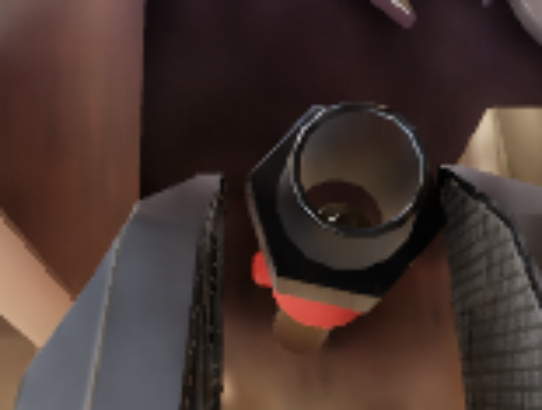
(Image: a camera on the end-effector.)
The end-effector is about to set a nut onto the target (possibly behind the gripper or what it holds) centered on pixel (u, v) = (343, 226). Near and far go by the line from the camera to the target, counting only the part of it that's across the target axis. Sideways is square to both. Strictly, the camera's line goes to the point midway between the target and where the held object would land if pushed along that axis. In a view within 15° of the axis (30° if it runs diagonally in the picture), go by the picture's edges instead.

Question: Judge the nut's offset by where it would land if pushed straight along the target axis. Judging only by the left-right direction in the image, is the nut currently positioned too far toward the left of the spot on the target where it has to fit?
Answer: Yes
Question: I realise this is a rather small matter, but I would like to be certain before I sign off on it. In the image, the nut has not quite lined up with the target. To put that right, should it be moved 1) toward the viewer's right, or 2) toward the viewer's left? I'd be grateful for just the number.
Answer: 1
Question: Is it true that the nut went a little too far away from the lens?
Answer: No
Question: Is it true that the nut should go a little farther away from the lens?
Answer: Yes
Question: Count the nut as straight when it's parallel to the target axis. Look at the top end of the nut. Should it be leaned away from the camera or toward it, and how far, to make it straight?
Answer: Away from the camera, 13 degrees
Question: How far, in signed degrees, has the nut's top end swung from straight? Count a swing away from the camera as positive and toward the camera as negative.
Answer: -13°
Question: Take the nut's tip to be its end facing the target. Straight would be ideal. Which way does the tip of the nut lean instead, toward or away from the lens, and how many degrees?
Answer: Away from the lens, 13°
